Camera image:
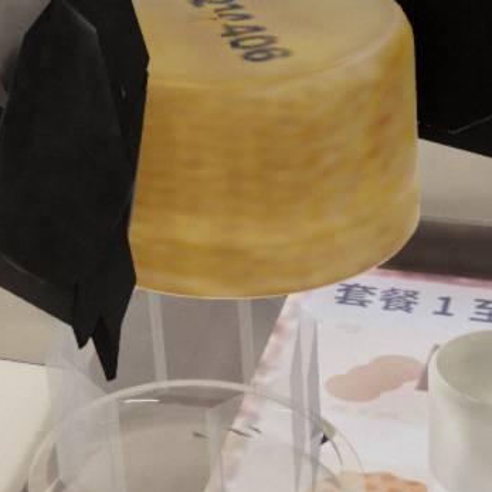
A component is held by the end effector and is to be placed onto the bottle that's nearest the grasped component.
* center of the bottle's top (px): (180, 337)
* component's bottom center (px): (230, 213)
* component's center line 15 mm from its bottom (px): (221, 44)
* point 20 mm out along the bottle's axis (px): (166, 135)
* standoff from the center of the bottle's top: 14 mm
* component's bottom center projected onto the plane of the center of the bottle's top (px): (237, 351)

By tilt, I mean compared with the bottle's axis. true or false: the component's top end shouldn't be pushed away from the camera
true

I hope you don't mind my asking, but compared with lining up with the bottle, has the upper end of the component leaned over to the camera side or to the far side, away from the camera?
Far side

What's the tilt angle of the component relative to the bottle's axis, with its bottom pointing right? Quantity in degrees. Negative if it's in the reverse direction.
0

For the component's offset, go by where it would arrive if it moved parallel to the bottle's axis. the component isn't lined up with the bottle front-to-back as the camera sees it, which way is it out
forward, toward the camera
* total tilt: 3°
